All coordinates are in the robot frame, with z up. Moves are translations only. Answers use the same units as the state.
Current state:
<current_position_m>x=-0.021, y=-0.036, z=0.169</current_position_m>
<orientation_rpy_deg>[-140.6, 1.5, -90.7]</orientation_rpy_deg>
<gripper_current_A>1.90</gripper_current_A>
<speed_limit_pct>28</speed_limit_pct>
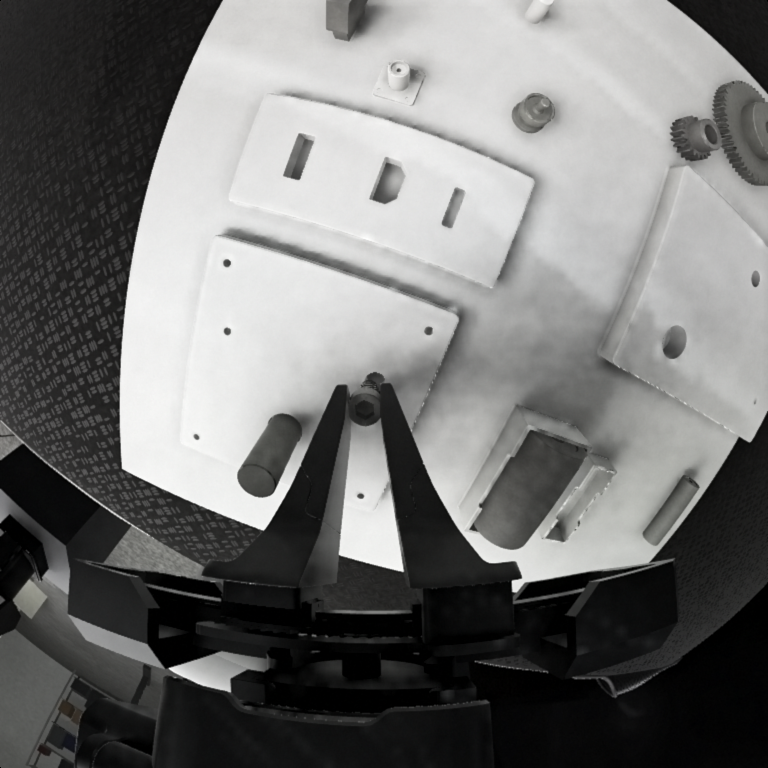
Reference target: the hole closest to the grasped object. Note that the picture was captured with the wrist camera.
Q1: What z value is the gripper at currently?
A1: 0.169 m

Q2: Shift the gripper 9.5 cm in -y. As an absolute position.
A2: x=-0.021, y=-0.131, z=0.169
